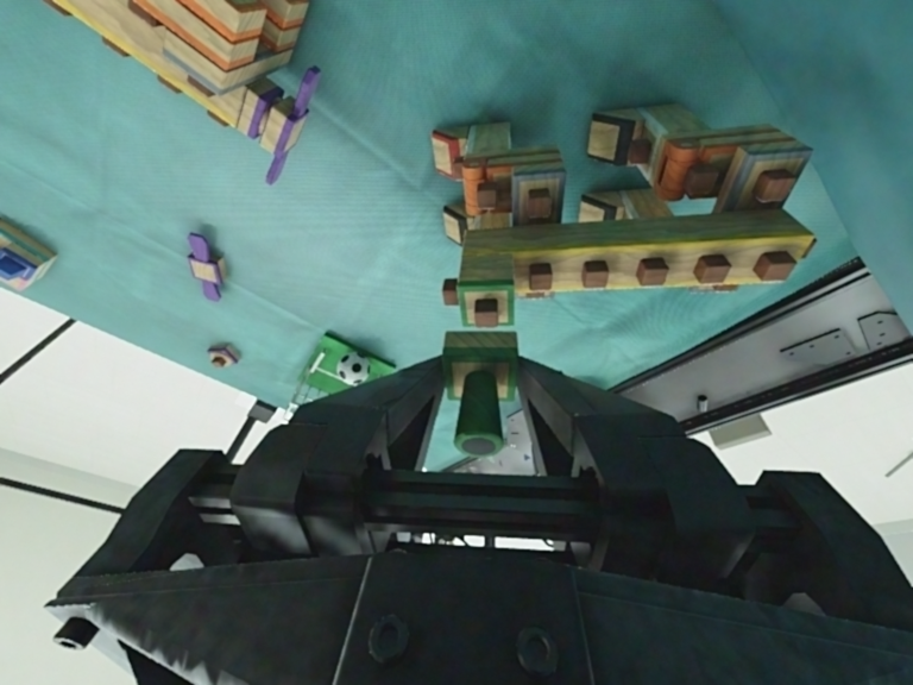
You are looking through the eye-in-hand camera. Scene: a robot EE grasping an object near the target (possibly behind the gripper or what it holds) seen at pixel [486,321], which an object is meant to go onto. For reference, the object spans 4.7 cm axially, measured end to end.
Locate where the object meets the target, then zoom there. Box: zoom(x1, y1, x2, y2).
zoom(360, 240, 590, 470)
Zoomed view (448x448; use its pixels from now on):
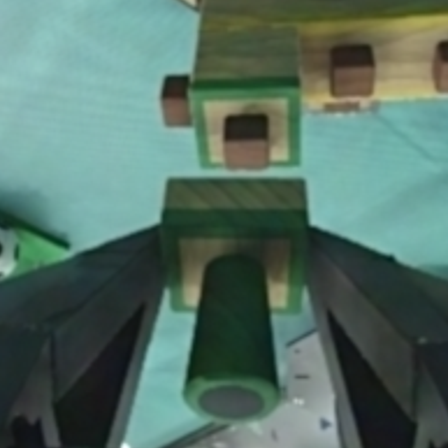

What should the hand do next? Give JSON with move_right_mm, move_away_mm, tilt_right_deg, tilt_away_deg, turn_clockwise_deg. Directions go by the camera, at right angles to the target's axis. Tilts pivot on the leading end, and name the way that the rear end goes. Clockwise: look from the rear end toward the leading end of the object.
{"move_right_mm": 1.7, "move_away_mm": 10.5, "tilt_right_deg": -1, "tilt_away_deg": 1, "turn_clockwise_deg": -3}

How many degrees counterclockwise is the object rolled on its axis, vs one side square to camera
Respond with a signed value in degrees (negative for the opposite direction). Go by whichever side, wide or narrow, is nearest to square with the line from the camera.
1.6
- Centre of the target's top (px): [245, 157]
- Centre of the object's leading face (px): [236, 222]
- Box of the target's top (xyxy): [221, 139, 269, 174]
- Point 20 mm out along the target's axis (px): [243, 209]
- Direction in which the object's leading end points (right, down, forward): [0.07, -0.71, 0.71]
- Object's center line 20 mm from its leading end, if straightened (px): [232, 290]
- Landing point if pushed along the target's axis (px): [241, 128]
